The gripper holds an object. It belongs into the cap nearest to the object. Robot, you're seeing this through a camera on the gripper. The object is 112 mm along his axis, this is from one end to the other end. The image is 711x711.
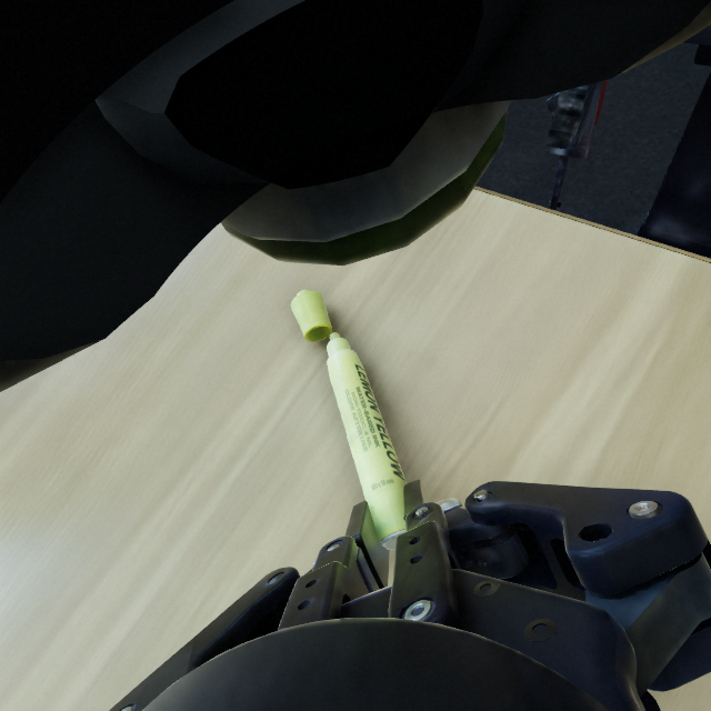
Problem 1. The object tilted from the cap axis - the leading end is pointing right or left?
Right
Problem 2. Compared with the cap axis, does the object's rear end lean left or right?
Left
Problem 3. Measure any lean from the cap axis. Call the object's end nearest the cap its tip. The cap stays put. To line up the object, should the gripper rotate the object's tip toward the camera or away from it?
Rotate the tip 11° toward the camera.
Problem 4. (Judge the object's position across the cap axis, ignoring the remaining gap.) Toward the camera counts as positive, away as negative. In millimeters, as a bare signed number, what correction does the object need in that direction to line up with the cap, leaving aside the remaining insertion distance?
2.5
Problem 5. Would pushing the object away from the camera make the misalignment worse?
Yes
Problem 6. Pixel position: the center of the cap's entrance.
(318, 333)
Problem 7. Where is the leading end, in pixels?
(333, 333)
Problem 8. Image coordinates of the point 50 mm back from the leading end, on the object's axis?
(358, 408)
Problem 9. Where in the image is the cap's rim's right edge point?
(329, 329)
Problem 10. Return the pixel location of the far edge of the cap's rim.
(321, 339)
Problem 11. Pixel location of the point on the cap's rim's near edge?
(316, 327)
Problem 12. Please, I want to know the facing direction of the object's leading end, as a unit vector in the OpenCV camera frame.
[-0.27, -0.74, 0.62]
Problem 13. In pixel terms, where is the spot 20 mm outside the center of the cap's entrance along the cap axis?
(330, 364)
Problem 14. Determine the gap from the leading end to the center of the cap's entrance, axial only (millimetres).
1.4 mm
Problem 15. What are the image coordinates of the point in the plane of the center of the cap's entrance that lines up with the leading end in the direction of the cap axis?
(332, 331)
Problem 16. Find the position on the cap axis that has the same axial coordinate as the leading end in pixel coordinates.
(319, 335)
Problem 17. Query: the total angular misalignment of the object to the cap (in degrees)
11°
